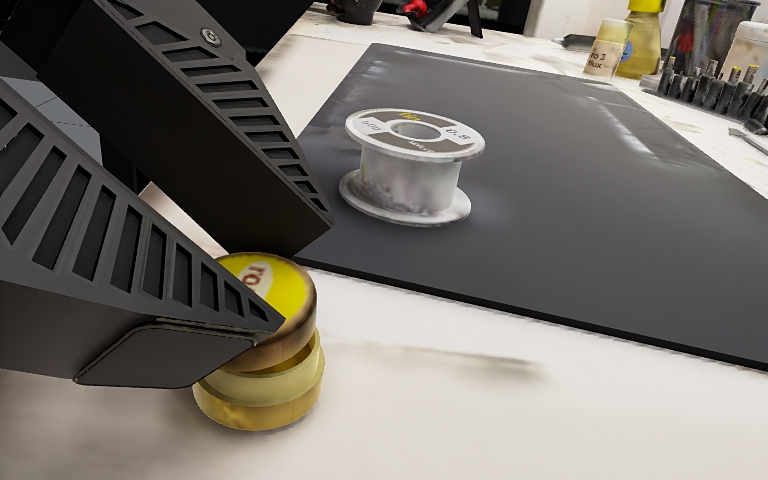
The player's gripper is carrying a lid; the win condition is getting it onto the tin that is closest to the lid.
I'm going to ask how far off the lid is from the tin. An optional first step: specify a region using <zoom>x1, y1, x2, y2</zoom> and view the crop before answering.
<zoom>140, 200, 420, 480</zoom>
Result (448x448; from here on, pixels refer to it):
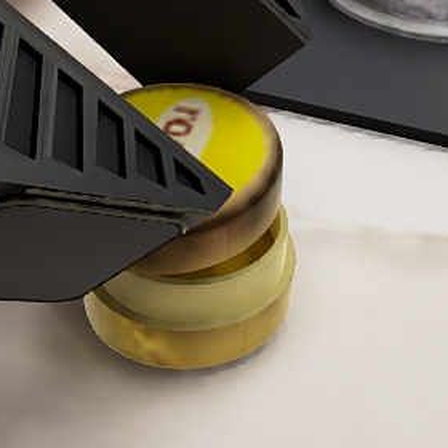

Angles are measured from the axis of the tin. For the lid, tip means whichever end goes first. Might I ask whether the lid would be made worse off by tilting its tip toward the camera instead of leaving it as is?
No

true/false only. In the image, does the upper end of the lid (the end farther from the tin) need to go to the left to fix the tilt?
false

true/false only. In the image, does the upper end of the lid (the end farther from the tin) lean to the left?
true

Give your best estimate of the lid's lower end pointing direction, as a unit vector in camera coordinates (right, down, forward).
[-0.09, 0.81, 0.58]

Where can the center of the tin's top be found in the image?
x=194, y=218

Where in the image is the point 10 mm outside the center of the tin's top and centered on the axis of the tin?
x=197, y=161

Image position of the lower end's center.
x=173, y=189

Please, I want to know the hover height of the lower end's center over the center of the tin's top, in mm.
5.0 mm

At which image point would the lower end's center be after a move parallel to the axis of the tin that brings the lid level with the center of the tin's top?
x=172, y=218

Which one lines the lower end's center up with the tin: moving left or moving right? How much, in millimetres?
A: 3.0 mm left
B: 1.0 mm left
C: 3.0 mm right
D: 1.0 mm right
C

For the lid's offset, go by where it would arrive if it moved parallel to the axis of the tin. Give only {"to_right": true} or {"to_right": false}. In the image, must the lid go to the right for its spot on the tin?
{"to_right": true}

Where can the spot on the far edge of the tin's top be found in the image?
x=195, y=162
